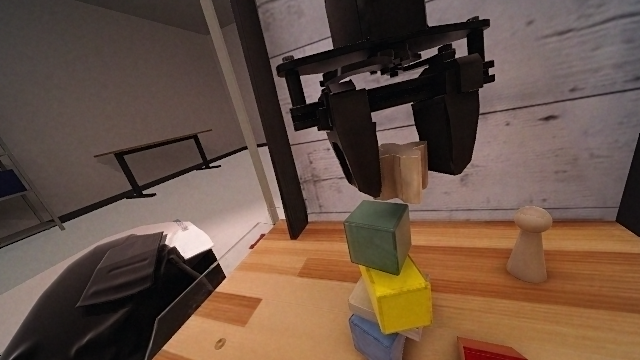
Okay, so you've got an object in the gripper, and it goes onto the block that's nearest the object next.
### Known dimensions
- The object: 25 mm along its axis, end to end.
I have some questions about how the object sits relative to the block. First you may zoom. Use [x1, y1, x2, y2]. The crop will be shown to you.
[290, 80, 520, 310]
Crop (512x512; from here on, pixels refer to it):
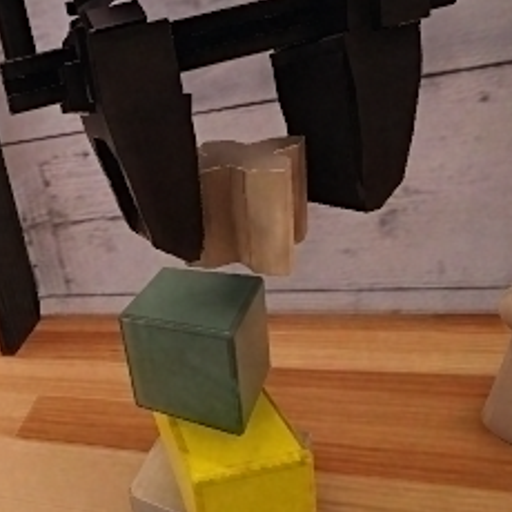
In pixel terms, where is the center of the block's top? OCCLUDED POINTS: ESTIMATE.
[191, 294]
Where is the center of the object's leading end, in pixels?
[246, 248]
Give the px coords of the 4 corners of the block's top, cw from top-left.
[161, 264], [264, 273], [231, 334], [115, 315]
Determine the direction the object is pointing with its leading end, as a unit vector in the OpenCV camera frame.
[0.22, 0.91, 0.36]
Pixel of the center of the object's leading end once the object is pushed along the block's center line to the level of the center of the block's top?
[250, 281]
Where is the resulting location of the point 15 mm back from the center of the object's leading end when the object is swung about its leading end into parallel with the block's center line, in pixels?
[241, 192]
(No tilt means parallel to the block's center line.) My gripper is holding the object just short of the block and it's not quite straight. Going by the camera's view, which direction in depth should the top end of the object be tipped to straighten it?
Away from the camera
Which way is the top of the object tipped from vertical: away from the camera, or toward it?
toward
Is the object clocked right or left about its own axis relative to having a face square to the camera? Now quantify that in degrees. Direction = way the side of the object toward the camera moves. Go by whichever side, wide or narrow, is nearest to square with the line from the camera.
16° left
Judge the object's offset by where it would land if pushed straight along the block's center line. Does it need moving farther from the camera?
No.
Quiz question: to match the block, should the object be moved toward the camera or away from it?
Toward it
